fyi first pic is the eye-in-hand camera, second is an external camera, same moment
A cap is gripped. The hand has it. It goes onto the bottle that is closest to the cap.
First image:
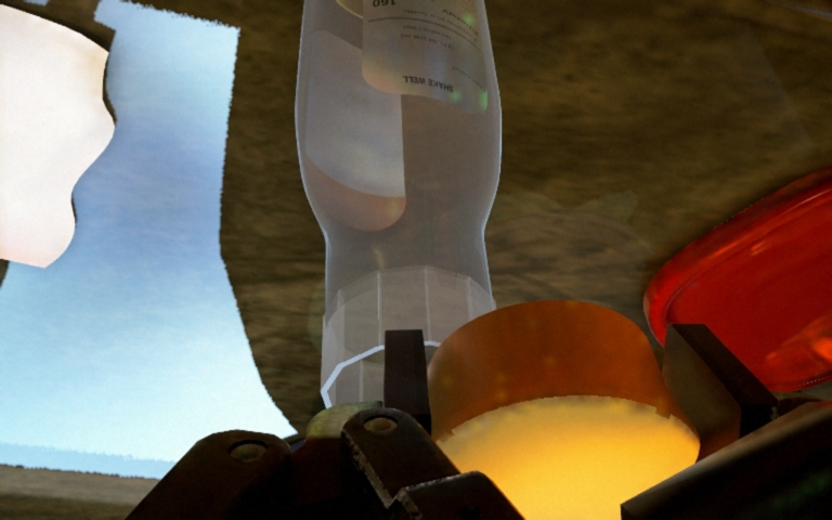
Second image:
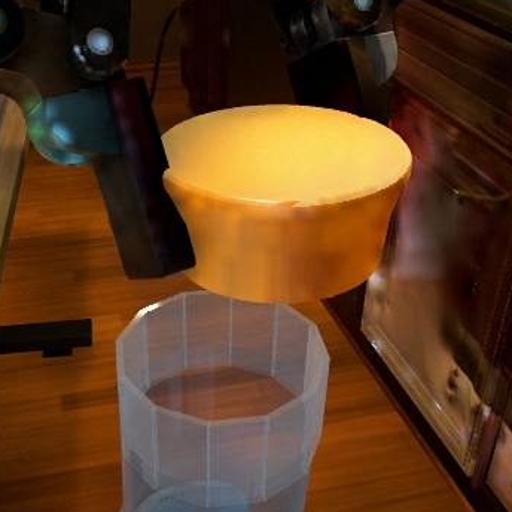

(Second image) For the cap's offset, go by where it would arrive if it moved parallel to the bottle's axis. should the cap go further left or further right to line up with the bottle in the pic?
further left
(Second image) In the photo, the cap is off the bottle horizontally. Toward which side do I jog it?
The left side
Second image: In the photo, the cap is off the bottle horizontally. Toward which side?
The right side
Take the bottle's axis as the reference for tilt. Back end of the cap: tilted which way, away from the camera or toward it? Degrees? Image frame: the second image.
Away from the camera, 2°
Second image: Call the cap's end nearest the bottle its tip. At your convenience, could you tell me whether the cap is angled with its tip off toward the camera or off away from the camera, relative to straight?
Toward
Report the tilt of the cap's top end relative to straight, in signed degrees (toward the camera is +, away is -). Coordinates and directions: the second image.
-2°
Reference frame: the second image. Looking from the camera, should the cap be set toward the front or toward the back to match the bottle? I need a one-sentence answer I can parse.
It should be set toward the front.
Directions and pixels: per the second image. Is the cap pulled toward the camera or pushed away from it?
pushed
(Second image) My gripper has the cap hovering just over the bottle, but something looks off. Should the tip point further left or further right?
Further left.
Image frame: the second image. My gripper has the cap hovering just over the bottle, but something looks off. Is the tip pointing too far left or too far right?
Too far right.
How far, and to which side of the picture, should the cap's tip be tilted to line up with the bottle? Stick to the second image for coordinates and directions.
2° to the left
